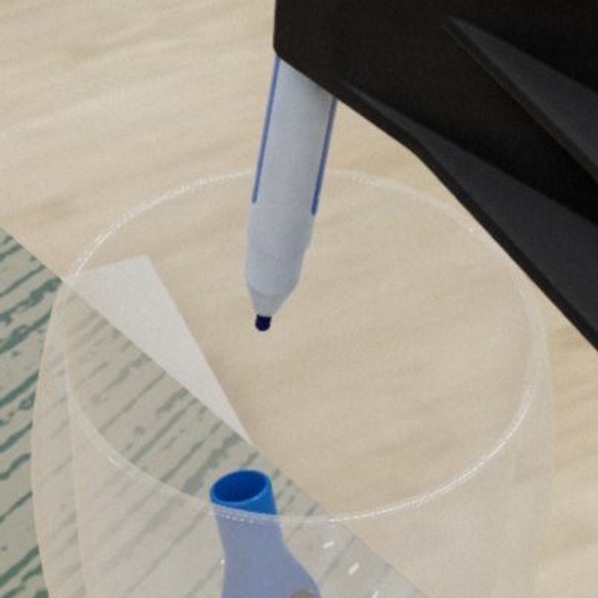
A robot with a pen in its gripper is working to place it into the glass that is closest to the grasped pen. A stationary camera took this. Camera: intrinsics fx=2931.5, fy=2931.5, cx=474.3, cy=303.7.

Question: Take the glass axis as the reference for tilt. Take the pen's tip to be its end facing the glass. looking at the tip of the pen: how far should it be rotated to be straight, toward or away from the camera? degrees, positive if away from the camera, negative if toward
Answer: -2.5°

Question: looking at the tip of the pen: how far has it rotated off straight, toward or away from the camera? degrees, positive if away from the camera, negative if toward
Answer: +2.5°
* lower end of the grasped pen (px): x=261, y=328
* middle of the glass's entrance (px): x=299, y=334
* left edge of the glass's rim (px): x=62, y=326
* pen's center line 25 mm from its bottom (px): x=281, y=221
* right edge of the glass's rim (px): x=533, y=342
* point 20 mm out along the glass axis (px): x=303, y=245
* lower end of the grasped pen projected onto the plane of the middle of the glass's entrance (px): x=261, y=333
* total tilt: 6.3 degrees
